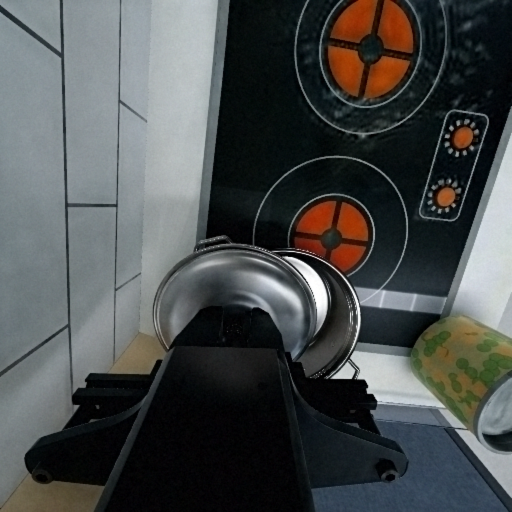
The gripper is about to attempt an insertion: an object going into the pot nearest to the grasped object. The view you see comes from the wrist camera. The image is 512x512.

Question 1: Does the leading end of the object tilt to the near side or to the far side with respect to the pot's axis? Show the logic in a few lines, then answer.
If it were straight, the object would be seen about 28° from end-on
It's seen about 35° from end-on
Its tail end leans 35 - 28 = 7° to the far side, so its leading end points to the near side
=> near side

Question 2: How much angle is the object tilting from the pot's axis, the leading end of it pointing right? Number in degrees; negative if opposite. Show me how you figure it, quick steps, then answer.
Leading end at (235, 320)
10 mm back along its center line: (234, 332)
If it were straight, that would be at (234, 330)
The difference has a component of 0.6 px left
At about 1.92 px/mm, that's 0.6 / 1.92 = 0.3 mm
Its tail end leans asin(0.3 / 10) = 2° that way, so its leading end points right
=> +2

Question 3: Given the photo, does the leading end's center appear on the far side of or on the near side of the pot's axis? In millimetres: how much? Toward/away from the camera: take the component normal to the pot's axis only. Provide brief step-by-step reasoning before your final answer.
Leading end at (235, 320), pot at (280, 328)
Gap along the axis ≈ 8.7 mm
Pushed straight in, it lands at (236, 313)
Its miss has a component of 19.2 px to the near side
Scale that way ≈ 1.52 px/mm
Offset = 19.2 / 1.52 = 12.6 mm
=> 12.6 mm to the near side
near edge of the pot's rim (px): (274, 253)
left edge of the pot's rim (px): (204, 336)
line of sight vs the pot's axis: 30°
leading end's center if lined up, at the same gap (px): (282, 336)
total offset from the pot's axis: 28.6 mm
